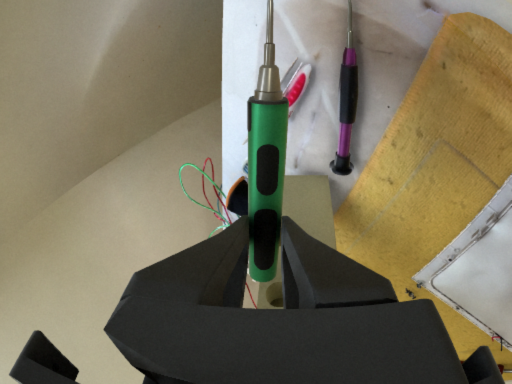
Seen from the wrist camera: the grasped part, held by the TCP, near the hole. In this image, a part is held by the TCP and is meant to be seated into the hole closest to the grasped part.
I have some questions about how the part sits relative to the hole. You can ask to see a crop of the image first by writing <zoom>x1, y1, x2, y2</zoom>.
<zoom>160, 190, 320, 350</zoom>
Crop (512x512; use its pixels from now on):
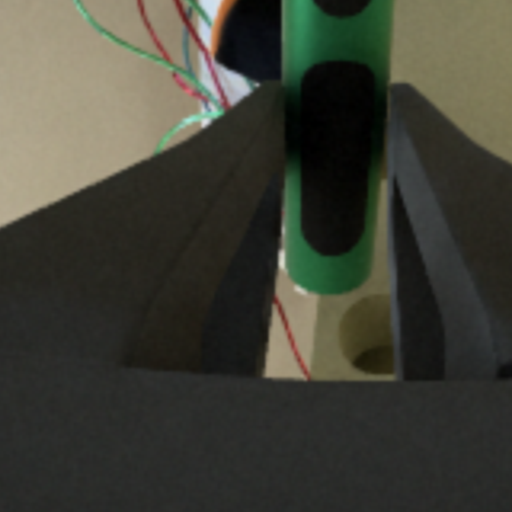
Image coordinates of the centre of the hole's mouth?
[382, 333]
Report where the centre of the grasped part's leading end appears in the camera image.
[329, 264]
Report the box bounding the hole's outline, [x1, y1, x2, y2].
[337, 294, 426, 375]
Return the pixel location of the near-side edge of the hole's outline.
[387, 374]
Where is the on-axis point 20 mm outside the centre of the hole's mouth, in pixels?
[379, 294]
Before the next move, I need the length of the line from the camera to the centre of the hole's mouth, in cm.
17.9 cm
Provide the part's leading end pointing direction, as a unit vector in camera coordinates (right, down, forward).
[-0.01, 0.86, 0.52]
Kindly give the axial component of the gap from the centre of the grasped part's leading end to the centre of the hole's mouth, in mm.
29.7
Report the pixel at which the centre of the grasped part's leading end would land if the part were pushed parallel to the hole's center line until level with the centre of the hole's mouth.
[340, 326]
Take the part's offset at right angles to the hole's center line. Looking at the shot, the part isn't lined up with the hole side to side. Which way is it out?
Left
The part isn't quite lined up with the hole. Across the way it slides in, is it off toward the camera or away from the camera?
away
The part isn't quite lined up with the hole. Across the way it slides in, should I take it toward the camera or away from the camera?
toward
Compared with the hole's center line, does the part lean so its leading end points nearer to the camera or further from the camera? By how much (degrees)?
13.9° nearer
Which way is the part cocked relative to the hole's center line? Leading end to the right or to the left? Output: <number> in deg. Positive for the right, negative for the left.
-7.3
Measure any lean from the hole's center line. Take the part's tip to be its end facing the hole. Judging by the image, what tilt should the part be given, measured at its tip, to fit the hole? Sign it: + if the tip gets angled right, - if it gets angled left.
7.3°
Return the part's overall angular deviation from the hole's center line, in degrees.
15.7
